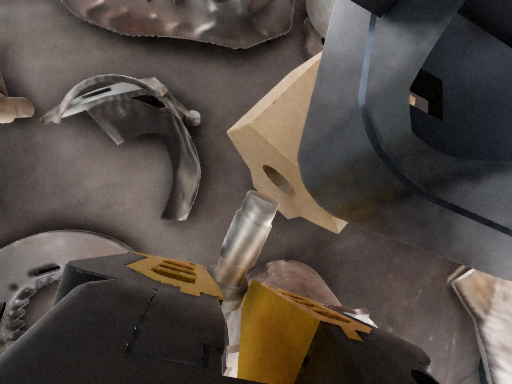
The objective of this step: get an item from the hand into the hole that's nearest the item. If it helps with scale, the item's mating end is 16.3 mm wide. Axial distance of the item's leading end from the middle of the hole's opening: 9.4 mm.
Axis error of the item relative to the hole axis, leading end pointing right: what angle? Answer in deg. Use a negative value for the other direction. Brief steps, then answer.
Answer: Leading end at [264, 196]
30 mm back along its center line: [236, 259]
If it were straight, that would be at [211, 251]
The difference has a component of 25.1 px right
At about 2.45 px/mm, that's 25.1 / 2.45 = 10.2 mm
Its rear end leans asin(10.2 / 30) = 20° that way, so its leading end points left
=> -20
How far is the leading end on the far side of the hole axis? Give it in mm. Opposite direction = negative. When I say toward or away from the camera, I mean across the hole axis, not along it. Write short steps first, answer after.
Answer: Leading end at [264, 196], hole at [278, 181]
Gap along the axis ≈ 9.4 mm
Pushed straight in, it lands at [279, 180]
Its miss has a component of 1.1 px to the near side
Scale that way ≈ 0.61 px/mm
Offset = 1.1 / 0.61 = 1.8 mm
=> -1.8
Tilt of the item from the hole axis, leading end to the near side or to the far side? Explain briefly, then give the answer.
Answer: If it were straight, the item would be seen about 81° from end-on
It's seen about 99° from end-on
Its rear end leans 99 - 81 = 18° to the far side, so its leading end points to the near side
=> Near side
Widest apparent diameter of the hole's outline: 45 px
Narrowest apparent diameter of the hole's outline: 12 px
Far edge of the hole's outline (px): [275, 184]
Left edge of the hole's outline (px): [262, 165]
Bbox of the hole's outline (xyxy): [262, 164, 295, 196]
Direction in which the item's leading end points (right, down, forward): [0.40, -0.90, -0.16]
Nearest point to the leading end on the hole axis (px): [263, 196]
